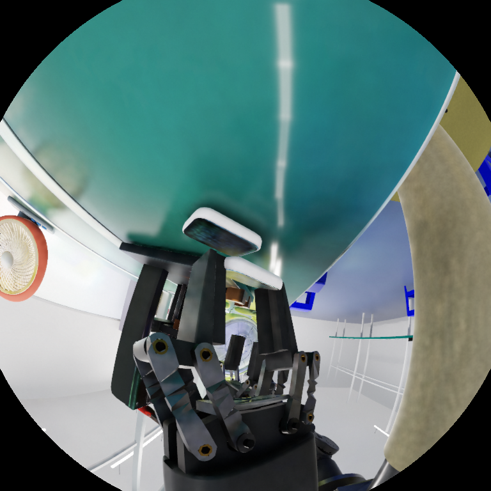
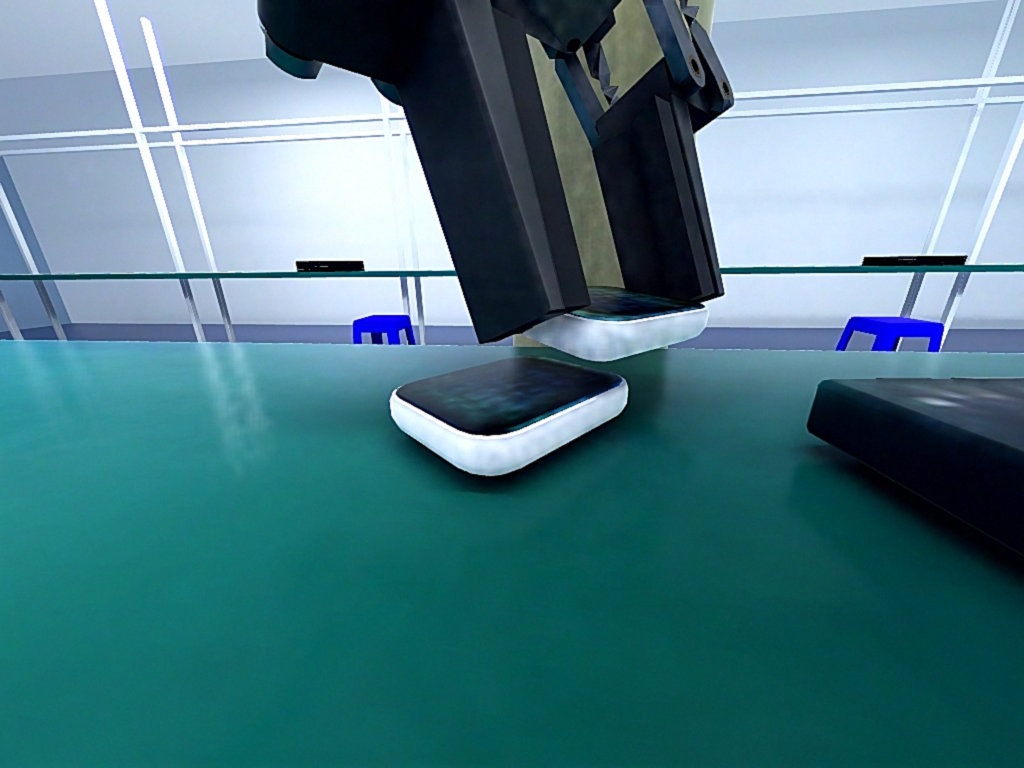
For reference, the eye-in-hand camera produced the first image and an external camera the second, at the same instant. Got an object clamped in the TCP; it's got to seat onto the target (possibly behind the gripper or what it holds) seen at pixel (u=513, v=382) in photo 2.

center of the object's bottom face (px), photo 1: [248, 266]
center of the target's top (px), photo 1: [219, 240]
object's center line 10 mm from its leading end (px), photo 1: [244, 279]
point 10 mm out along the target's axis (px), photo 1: [215, 254]
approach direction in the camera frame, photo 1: [0.22, -0.89, 0.40]
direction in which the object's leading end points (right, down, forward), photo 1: [0.28, -0.91, 0.31]
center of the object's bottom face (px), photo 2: [599, 338]
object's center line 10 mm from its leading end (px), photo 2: [605, 300]
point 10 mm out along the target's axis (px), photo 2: [513, 338]
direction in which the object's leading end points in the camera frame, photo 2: [-0.06, 0.92, 0.40]
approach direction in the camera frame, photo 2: [0.01, 0.95, 0.32]
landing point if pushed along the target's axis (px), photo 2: [597, 361]
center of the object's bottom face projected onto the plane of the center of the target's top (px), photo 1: [250, 258]
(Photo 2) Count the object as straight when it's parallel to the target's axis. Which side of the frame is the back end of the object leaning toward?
Right
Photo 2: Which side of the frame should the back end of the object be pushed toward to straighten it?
Left
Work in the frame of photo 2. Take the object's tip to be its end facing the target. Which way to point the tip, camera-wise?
Toward the camera.
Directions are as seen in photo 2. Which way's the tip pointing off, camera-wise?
Away from the camera.
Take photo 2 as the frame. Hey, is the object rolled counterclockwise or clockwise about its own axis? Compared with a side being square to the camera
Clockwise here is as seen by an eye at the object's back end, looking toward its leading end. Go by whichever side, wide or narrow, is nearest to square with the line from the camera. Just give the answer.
clockwise
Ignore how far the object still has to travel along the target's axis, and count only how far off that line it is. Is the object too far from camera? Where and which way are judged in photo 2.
Yes
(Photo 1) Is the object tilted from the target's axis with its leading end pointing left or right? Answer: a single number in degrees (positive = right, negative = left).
3
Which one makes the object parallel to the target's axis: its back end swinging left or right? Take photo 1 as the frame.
right
